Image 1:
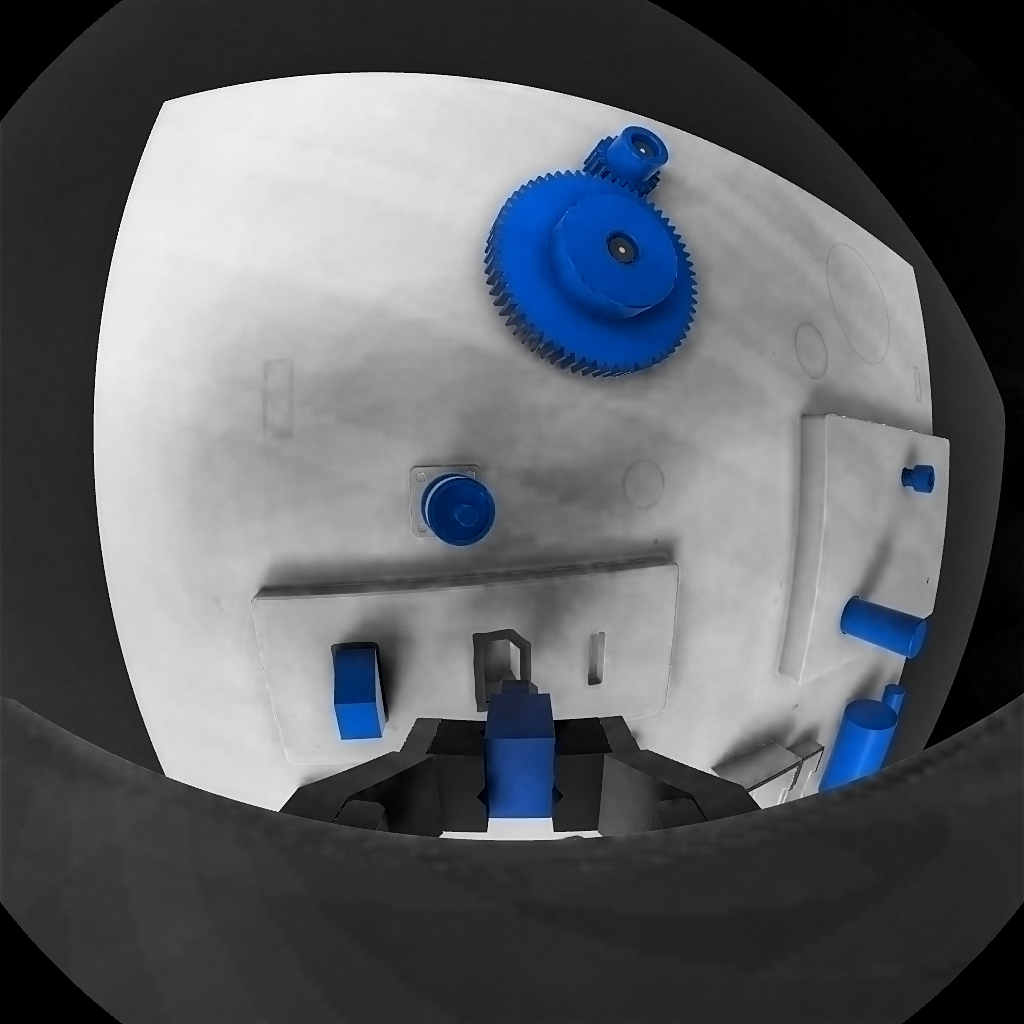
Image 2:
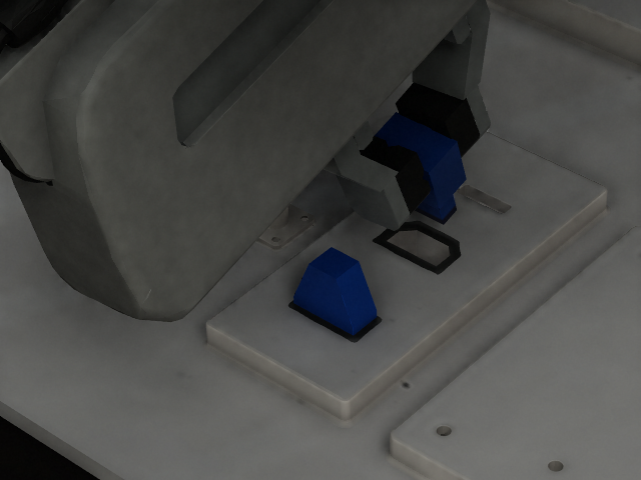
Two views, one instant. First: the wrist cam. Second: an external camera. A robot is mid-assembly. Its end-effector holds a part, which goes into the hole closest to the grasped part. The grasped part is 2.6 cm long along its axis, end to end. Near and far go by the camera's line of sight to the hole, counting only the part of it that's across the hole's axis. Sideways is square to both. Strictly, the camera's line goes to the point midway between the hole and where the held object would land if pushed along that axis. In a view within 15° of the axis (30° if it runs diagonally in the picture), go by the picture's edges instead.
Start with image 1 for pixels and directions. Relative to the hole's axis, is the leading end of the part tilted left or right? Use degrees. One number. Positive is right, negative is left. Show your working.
Leading end at (520, 709)
20 mm back along its center line: (520, 762)
If it were straight, that would be at (548, 759)
The difference has a component of 26.0 px left
At about 5.08 px/mm, that's 26.0 / 5.08 = 5.1 mm
Its tail end leans asin(5.1 / 20) = 15° that way, so its leading end points right
So: 15
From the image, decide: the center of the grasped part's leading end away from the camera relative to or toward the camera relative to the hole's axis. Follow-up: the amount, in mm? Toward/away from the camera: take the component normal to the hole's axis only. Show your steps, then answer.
Image 1: leading end at (520, 709), hole at (502, 671)
Image 2: leading end at (429, 202), hole at (421, 244)
Let g be the gap along the axis, d the offset away from image 1's camera, and s the offset to the right in image 1
s ≈ -0.9 mm
In image 1 it looks 9.9 mm out along the axis: 0.51 g + 0.86 d + 0.01 s = 9.9
In image 2 it looks 11.3 mm out along the axis: 0.78 g - 0.17 d + 0.61 s = 11.3
Solving: g = 15.7 mm, d = 2.2 mm
So: Away, 2.2 mm
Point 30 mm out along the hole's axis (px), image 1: (539, 734)
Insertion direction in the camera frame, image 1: [-0.26, -0.11, 0.96]
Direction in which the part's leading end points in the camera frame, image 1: [0.02, -0.13, 0.99]
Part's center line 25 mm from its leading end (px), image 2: (412, 144)
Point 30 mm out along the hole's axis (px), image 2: (421, 158)
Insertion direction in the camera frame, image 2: [0.03, 0.78, 0.63]
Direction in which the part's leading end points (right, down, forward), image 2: [0.21, 0.61, 0.77]
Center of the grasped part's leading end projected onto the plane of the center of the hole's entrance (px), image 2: (428, 247)
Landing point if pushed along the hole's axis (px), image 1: (503, 679)
